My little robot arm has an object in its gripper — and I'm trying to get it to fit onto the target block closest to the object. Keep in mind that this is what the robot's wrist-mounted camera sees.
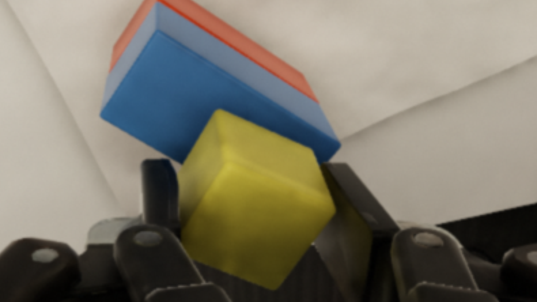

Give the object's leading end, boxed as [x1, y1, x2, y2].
[167, 104, 314, 225]
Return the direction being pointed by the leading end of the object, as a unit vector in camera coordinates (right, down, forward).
[0.01, -0.50, 0.86]
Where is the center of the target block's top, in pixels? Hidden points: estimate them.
[221, 132]
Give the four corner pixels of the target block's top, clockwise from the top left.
[156, 28], [344, 146], [278, 222], [97, 117]
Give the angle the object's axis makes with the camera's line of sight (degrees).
33
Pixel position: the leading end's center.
[239, 168]
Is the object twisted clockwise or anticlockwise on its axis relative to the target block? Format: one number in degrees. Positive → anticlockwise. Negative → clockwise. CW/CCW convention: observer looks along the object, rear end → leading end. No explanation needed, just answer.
7
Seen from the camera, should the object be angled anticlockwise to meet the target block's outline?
No
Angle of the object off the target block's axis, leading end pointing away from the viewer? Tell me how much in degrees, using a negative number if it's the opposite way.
-4
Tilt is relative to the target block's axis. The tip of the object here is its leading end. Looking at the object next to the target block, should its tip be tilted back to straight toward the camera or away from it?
Its tip should be tilted back away from the camera.
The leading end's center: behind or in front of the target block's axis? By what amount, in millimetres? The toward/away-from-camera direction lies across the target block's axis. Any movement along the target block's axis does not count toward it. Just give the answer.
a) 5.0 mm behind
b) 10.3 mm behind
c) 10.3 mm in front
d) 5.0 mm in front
b
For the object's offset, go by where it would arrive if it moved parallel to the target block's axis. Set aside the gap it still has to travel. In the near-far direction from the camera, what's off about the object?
It's too far from the camera.
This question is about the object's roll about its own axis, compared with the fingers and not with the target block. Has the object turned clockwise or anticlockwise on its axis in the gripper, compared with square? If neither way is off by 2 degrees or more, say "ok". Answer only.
Clockwise
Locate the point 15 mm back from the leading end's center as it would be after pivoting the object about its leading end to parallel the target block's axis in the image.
[246, 197]
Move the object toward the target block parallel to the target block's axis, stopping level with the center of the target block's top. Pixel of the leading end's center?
[238, 163]
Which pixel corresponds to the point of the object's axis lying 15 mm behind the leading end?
[246, 200]
